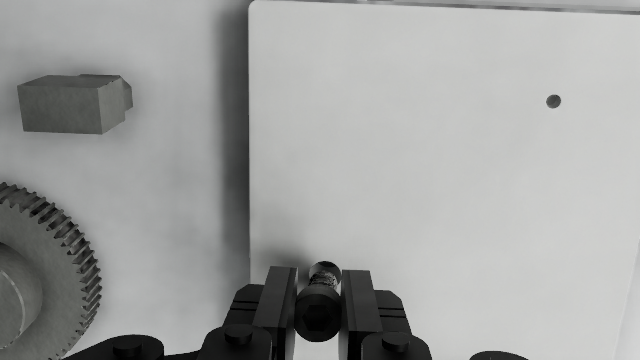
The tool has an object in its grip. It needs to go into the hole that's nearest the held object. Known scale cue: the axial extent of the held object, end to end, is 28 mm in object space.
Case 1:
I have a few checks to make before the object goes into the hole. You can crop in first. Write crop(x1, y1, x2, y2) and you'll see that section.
crop(250, 220, 390, 360)
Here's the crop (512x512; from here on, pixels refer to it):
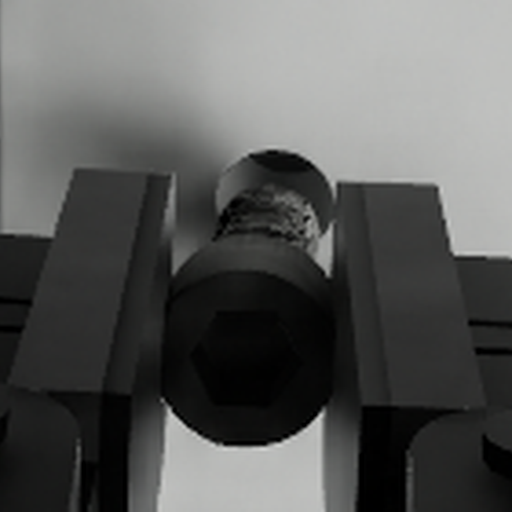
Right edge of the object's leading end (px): (318, 242)
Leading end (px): (268, 233)
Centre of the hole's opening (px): (275, 203)
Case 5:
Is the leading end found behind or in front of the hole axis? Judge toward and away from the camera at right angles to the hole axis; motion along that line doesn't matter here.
Behind
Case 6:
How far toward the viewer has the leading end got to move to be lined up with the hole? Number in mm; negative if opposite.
2.0
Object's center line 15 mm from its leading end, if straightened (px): (250, 336)
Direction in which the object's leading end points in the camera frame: [0.06, -0.13, 0.99]
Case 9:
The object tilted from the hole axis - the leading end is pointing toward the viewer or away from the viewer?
Away
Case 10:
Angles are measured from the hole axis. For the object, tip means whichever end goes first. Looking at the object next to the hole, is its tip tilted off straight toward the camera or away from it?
Its tip is tilted off away from the camera.
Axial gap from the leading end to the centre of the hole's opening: 1.1 mm
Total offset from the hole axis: 2.0 mm
